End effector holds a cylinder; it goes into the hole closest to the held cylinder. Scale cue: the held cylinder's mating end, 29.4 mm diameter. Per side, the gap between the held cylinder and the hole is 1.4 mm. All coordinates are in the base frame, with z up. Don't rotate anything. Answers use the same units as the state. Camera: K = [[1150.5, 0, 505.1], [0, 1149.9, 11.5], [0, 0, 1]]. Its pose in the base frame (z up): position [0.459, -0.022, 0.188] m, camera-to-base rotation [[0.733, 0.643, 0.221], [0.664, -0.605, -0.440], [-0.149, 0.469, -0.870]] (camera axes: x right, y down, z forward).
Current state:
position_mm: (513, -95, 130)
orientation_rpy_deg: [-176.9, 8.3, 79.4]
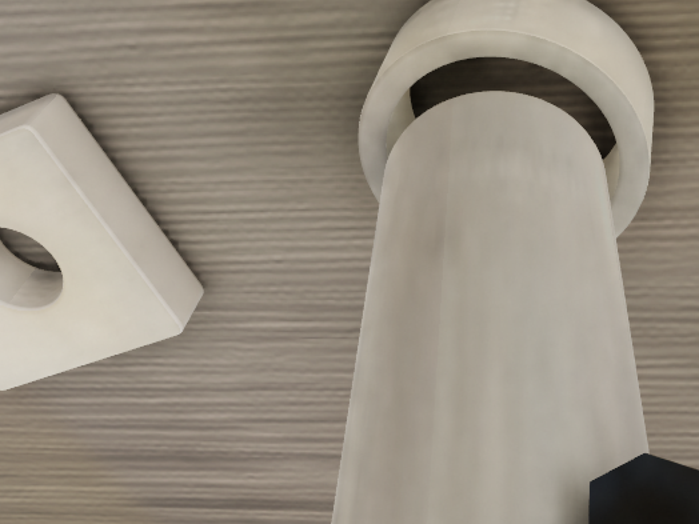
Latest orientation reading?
[-176.9, 8.3, 79.4]
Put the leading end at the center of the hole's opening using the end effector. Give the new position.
(514, -96, 123)
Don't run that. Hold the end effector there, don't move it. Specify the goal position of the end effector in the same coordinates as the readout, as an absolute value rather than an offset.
(513, -95, 130)
